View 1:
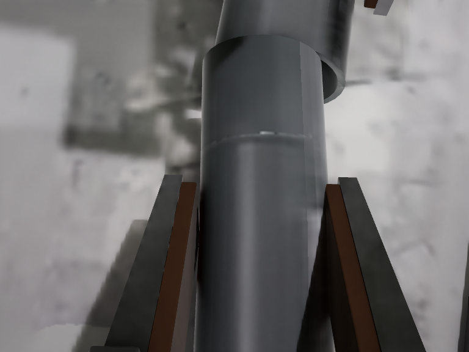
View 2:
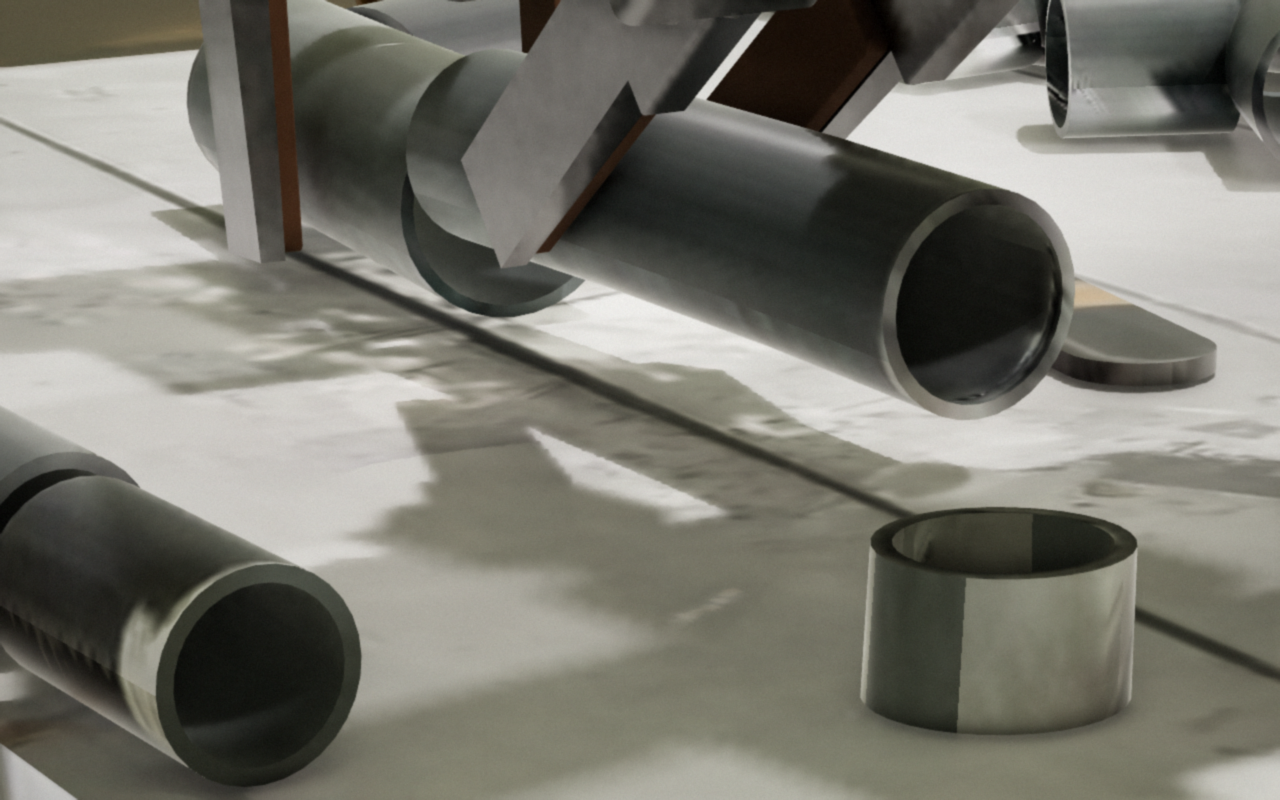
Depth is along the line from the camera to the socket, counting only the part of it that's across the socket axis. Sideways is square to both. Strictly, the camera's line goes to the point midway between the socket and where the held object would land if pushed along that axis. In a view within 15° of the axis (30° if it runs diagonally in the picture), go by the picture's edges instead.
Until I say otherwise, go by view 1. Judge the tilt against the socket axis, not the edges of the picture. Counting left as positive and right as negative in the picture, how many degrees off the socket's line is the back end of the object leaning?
-8°
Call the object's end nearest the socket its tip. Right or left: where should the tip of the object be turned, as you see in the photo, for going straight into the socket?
right
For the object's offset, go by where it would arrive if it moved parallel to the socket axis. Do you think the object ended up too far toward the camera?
Yes
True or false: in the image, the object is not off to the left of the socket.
False
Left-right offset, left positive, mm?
3.9 mm
